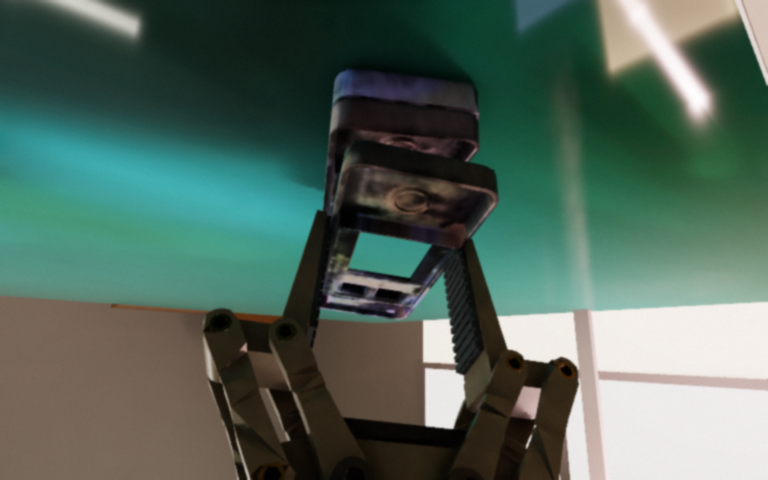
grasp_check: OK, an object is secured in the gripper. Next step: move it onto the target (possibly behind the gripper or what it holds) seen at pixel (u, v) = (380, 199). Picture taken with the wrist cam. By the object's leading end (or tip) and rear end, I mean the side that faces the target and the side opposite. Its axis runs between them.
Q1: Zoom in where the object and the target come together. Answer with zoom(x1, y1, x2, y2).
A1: zoom(330, 60, 680, 410)
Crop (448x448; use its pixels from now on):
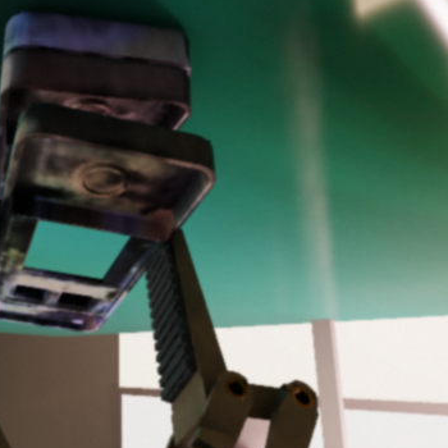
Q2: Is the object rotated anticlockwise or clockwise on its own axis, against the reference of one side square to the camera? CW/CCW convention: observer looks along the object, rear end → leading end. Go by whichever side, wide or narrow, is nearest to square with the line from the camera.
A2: clockwise
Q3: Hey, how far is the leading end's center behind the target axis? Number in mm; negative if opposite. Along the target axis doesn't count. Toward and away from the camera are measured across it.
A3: -3.9
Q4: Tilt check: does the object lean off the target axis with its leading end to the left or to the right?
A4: right
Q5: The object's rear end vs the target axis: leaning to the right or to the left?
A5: left
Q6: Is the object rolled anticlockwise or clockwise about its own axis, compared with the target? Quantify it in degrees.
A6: clockwise, 2°
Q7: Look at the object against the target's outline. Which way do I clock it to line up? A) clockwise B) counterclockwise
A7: B
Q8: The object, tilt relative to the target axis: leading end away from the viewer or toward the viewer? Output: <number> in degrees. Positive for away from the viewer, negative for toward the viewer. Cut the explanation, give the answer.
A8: 17
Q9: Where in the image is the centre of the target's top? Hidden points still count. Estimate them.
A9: (65, 178)
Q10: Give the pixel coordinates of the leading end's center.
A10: (71, 235)
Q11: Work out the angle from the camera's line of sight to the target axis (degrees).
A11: 69°
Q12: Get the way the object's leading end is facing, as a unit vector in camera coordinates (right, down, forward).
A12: [0.06, -0.85, 0.53]
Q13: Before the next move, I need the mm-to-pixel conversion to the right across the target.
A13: 2.5
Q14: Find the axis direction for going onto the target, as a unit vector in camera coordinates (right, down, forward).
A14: [0.02, -0.97, 0.26]
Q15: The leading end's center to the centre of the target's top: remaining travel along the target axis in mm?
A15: 24.1 mm
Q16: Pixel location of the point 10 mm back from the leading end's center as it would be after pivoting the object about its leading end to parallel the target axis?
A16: (70, 261)
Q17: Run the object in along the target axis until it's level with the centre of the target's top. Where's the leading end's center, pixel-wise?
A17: (72, 174)
